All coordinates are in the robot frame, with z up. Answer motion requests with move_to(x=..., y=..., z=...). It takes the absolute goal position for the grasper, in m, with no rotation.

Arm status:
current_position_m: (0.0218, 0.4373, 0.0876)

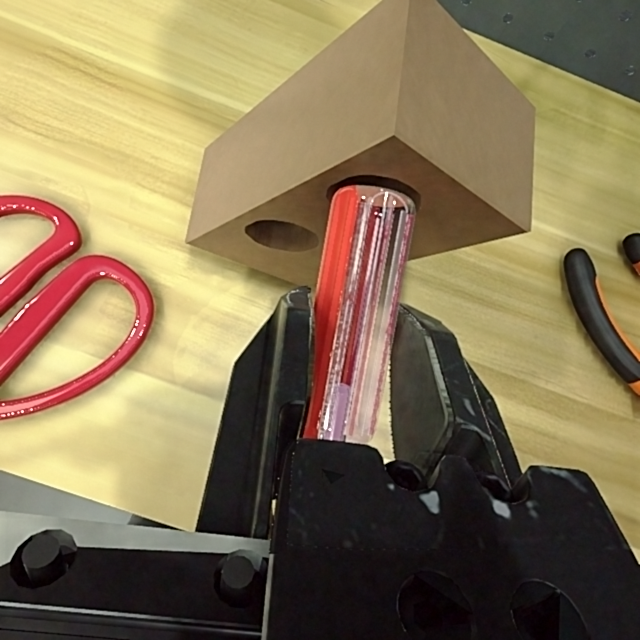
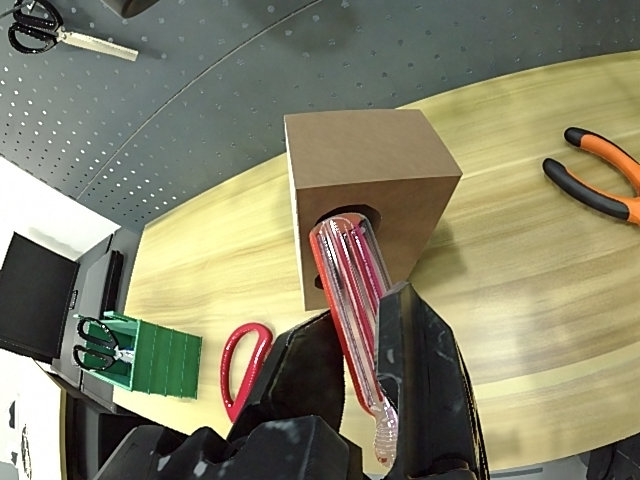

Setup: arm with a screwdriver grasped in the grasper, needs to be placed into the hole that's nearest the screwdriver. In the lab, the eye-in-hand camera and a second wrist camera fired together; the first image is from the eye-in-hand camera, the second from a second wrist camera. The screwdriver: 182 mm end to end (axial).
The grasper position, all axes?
(0.0218, 0.4373, 0.0876)
